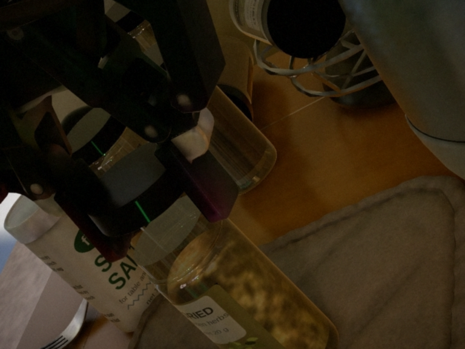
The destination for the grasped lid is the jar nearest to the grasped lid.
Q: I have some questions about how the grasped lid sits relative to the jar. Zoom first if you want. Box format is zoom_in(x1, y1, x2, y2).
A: zoom_in(40, 100, 270, 330)
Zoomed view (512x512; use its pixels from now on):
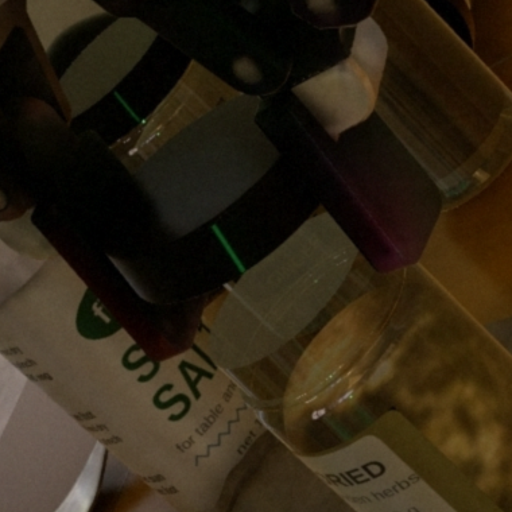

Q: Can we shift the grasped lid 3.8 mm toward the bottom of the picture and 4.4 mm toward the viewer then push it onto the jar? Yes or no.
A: No. That move goes the wrong way. Swing the grasped lid's tail end 6.9 degrees toward the bottom of the picture, pivoting on its leading end. Move the grasped lid 3.8 mm toward the bottom of the picture and 4.4 mm away from the viewer. Then push it straight on.
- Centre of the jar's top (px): (283, 287)
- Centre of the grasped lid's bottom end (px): (238, 214)
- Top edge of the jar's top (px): (355, 213)
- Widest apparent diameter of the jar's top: 204 px
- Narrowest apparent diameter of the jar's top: 82 px
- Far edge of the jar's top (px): (255, 260)
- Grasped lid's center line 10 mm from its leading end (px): (204, 171)
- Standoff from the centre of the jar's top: 17.3 mm
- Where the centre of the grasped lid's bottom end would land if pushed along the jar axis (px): (306, 279)
